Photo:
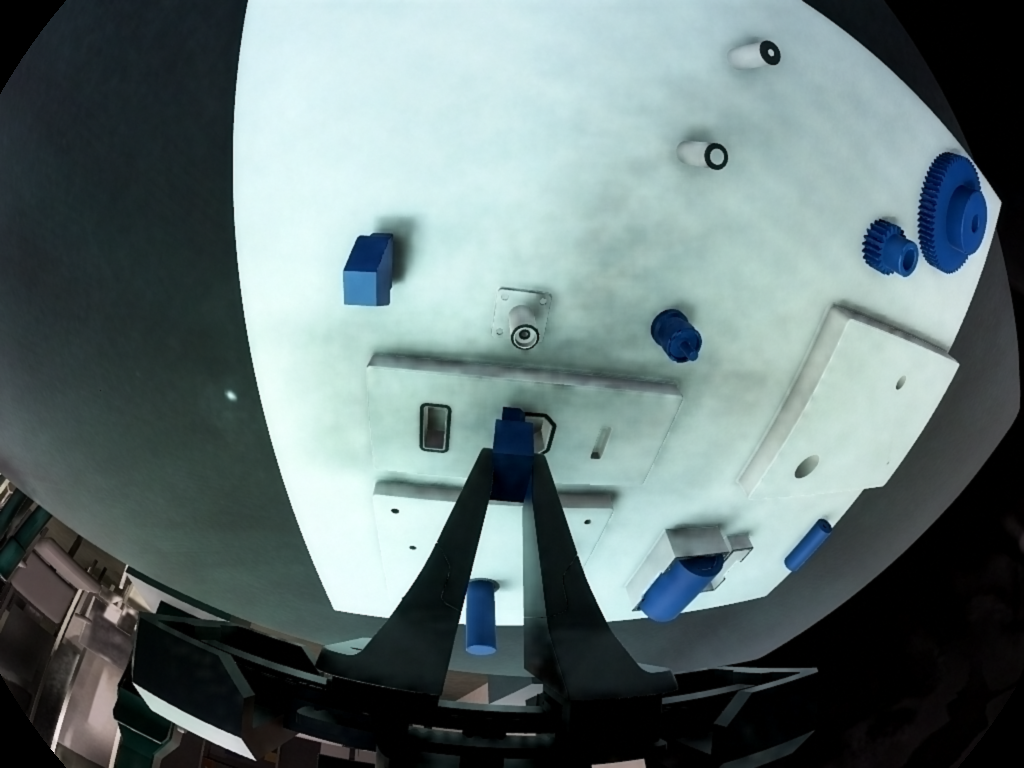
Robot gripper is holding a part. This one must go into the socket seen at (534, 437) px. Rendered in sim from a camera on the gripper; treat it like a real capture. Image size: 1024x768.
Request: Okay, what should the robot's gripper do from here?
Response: Swing the part's back end 5° to the right, pivoting on its leading end. Shift the part 7.8 mm to the right and 8.7 mm away from the viewer. Then push it straight in.

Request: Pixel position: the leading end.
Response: (512, 426)

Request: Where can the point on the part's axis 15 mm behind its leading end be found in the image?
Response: (510, 454)

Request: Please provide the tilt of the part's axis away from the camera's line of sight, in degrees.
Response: 39°

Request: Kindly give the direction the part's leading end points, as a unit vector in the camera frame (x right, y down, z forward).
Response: [0.02, -0.54, 0.84]
